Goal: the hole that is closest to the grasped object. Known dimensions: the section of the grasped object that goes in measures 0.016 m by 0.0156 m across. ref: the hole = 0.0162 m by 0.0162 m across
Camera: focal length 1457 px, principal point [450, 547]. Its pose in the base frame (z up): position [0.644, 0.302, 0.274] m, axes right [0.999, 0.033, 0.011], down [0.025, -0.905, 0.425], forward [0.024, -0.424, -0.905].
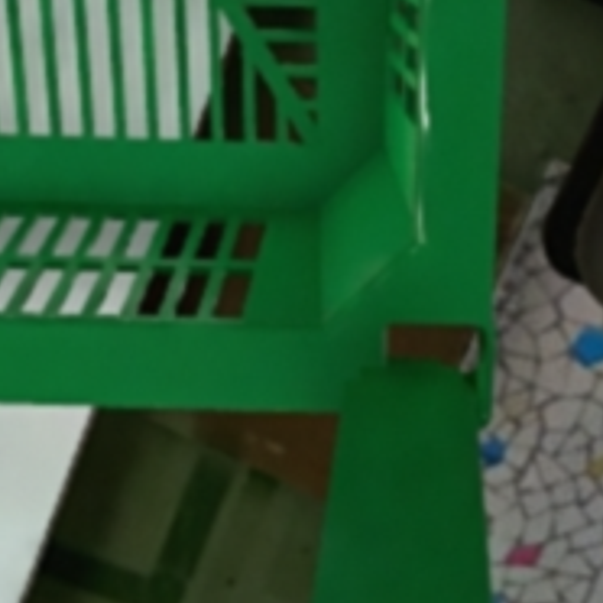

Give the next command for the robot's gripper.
Shift the grasped object 3.3 mm to the right and 4.5 mm nearer to the camera. Then push it straight in.

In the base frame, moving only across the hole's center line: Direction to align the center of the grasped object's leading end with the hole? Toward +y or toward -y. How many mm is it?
+y, 4.5 mm

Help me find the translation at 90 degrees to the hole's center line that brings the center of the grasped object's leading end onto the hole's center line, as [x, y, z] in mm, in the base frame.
[3.3, 4.5, 0.0]

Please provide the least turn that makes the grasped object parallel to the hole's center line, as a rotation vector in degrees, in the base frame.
[-1, 0, 0]

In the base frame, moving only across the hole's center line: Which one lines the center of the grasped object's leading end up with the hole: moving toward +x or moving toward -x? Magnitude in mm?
+x, 3.3 mm

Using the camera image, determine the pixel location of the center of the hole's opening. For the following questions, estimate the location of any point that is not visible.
[433, 373]

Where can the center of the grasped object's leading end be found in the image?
[411, 413]

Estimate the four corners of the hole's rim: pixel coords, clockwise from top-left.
[383, 322], [487, 325], [482, 423], [381, 420]

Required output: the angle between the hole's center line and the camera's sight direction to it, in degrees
18.3°

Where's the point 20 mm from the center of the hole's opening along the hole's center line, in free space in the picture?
[433, 417]

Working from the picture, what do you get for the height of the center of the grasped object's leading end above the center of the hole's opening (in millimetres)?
6.1 mm

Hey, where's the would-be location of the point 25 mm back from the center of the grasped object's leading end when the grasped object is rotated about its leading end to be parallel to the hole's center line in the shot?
[409, 474]

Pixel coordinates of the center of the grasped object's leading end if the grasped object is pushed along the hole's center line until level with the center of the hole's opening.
[412, 400]

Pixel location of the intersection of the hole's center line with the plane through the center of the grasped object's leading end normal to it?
[433, 386]
